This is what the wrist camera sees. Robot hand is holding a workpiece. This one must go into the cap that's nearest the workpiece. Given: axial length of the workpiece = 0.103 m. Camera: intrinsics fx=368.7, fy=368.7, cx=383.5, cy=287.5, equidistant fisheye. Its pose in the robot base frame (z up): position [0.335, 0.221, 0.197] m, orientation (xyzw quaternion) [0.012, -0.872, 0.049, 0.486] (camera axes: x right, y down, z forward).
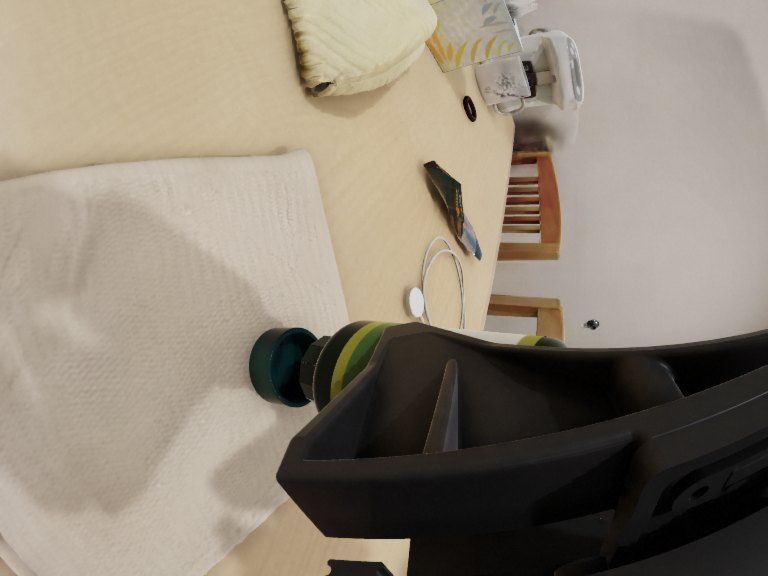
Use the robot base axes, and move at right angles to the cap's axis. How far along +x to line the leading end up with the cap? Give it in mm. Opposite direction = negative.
+2.1
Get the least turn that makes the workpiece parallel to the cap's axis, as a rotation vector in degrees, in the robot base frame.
[6, -9, 0]
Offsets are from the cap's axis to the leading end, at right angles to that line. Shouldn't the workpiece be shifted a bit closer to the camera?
Yes
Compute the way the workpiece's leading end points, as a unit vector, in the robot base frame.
[-0.15, -0.10, -0.98]
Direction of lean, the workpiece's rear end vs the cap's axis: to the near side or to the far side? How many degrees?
near side, 7.6°
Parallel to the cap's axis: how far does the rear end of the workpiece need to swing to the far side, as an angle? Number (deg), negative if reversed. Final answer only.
+7.6
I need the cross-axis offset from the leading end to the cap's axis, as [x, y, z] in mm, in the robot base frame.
[2.1, -0.6, 0.0]
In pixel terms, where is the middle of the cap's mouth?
(299, 367)
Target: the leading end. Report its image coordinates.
(328, 370)
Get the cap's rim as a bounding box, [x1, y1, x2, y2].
[272, 332, 322, 403]
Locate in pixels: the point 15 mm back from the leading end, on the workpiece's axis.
(351, 376)
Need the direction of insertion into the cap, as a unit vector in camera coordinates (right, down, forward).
[-0.85, 0.07, 0.52]
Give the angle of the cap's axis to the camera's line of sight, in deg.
45.3°
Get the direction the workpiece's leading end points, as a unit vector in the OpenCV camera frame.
[-0.76, -0.02, 0.65]
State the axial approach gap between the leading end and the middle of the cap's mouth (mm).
16.2 mm
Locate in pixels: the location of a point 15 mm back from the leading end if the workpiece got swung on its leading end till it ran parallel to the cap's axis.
(354, 372)
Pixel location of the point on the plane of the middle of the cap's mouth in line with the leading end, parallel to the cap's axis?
(302, 368)
